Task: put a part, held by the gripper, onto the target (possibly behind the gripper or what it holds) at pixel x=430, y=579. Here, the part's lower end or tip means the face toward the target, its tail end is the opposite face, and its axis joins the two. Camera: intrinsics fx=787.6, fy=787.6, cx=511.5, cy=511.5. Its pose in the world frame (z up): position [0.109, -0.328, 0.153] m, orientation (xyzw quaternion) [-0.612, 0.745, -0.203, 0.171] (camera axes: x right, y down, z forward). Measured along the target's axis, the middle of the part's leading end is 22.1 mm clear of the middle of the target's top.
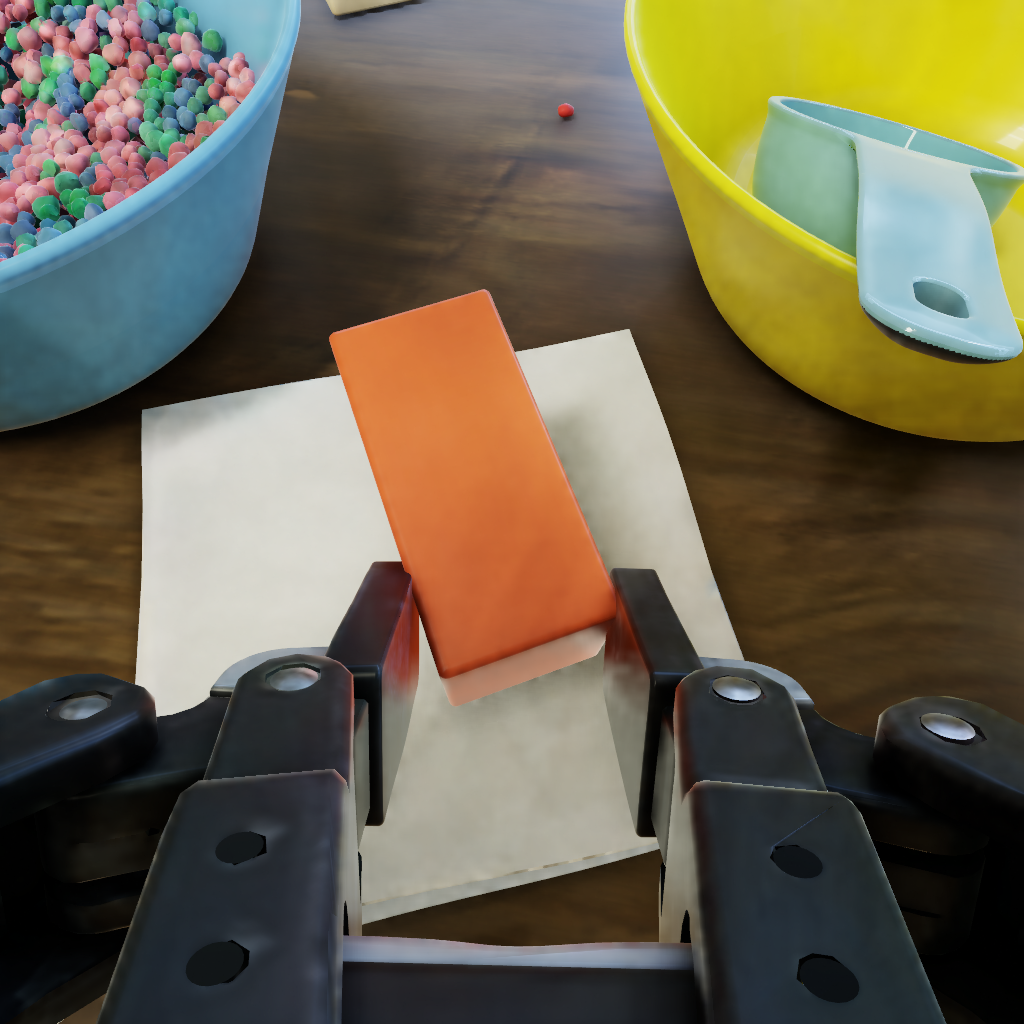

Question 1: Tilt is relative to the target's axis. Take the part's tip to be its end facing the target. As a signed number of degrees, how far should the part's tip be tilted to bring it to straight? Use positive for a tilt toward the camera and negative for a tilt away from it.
+10°
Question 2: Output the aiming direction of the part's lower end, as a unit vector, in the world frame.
[0.17, -0.01, -0.99]
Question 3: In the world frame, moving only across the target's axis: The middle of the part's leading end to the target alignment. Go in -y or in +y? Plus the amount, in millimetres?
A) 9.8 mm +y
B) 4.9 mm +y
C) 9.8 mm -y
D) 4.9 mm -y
A
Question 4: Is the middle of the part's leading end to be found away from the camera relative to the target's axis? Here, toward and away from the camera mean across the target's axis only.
No
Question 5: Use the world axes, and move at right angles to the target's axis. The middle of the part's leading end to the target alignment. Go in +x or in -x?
+x
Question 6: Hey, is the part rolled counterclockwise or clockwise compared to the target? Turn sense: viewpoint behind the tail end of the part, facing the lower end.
Counterclockwise
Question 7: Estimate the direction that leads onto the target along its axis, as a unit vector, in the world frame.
[0.00, 0.00, -1.00]
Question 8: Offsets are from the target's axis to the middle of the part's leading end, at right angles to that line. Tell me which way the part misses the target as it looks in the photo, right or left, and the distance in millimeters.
Right, 9.9 millimeters
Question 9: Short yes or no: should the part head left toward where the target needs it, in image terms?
Yes
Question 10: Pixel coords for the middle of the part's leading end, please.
(472, 531)
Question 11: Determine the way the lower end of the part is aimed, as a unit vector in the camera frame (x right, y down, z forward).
[-0.02, 0.36, 0.93]
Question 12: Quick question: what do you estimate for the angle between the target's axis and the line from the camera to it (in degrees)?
27
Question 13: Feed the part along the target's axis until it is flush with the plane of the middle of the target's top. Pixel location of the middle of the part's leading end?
(477, 582)
